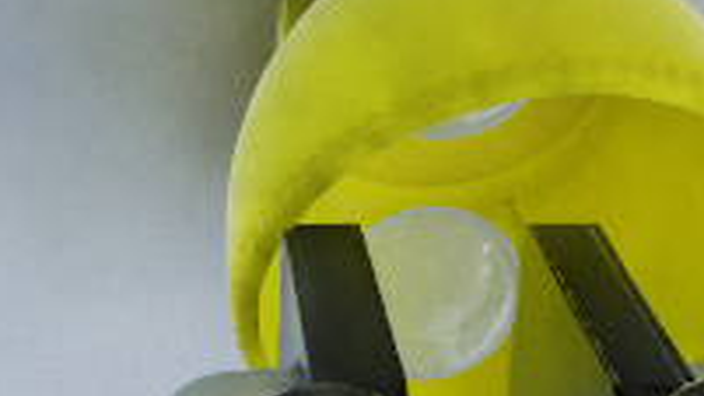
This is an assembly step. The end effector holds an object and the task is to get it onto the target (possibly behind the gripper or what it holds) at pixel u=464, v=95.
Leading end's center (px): [422, 279]
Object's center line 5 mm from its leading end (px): [429, 310]
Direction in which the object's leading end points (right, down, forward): [-0.02, -0.65, 0.76]
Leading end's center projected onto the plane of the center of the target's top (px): [380, 115]
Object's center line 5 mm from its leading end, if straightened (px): [431, 317]
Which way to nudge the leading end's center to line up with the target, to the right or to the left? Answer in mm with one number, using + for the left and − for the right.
-9.2
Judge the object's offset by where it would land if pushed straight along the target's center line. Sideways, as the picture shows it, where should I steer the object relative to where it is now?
Further right
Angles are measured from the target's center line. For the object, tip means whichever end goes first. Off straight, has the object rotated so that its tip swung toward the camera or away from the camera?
Away from the camera
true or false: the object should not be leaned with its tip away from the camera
true
